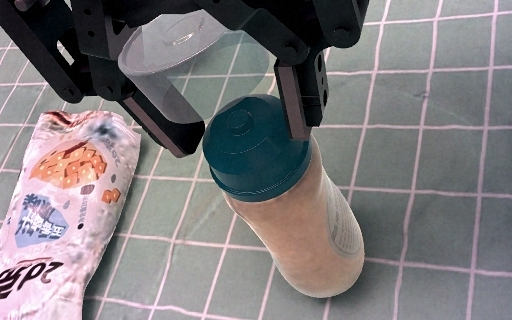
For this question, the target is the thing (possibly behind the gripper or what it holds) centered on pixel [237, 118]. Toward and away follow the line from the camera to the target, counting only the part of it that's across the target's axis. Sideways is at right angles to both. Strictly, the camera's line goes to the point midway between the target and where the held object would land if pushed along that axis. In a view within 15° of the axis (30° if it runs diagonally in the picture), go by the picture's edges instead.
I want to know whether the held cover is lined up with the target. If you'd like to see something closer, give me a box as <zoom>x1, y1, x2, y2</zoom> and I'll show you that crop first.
<zoom>130, 0, 290, 160</zoom>
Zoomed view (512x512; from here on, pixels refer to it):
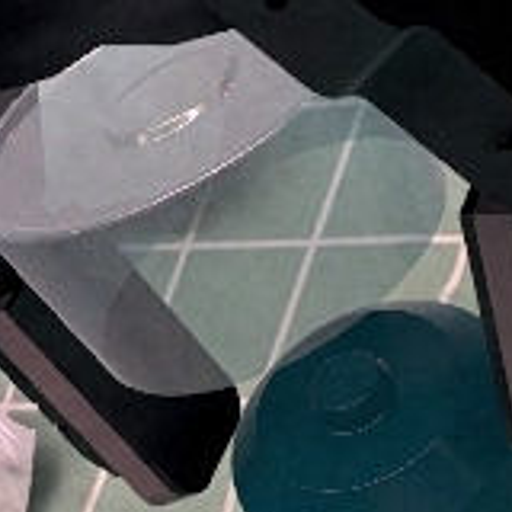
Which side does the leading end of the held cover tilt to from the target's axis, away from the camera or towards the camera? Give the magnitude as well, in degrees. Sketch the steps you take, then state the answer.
If it were straight, the held cover would be seen about 47° from end-on
It's seen about 62° from end-on
Its rear end leans 62 - 47 = 15° away from the camera, so its leading end points towards the camera
Answer: 15° towards
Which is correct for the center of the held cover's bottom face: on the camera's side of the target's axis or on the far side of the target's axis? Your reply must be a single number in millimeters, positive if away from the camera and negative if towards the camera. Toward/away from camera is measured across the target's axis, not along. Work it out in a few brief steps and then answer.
Leading end at [270, 260], target at [345, 379]
Gap along the axis ≈ 24.8 mm
Pushed straight on, it lands at [345, 377]
Its miss has a component of 1.5 px away from the camera
Scale that way ≈ 5.52 px/mm
Offset = 1.5 / 5.52 = 0.3 mm
Answer: +0.3
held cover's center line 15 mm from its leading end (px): [211, 163]
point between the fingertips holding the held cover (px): [376, 436]
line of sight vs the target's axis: 43°
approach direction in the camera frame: [0.35, 0.52, 0.78]
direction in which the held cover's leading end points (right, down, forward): [0.43, 0.69, 0.59]
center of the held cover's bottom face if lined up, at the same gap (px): [270, 263]
